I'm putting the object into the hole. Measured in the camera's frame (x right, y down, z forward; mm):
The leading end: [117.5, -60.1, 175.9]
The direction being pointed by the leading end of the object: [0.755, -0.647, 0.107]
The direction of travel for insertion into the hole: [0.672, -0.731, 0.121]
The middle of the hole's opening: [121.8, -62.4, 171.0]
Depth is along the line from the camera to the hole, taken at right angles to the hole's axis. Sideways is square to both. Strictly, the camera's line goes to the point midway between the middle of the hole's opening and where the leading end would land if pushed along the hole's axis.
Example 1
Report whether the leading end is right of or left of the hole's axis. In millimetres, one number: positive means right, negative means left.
-3.0

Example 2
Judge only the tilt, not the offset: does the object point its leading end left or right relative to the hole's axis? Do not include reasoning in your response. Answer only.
Right

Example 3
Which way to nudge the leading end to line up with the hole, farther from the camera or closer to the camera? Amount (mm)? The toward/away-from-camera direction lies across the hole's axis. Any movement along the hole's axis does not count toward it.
4.8 mm closer
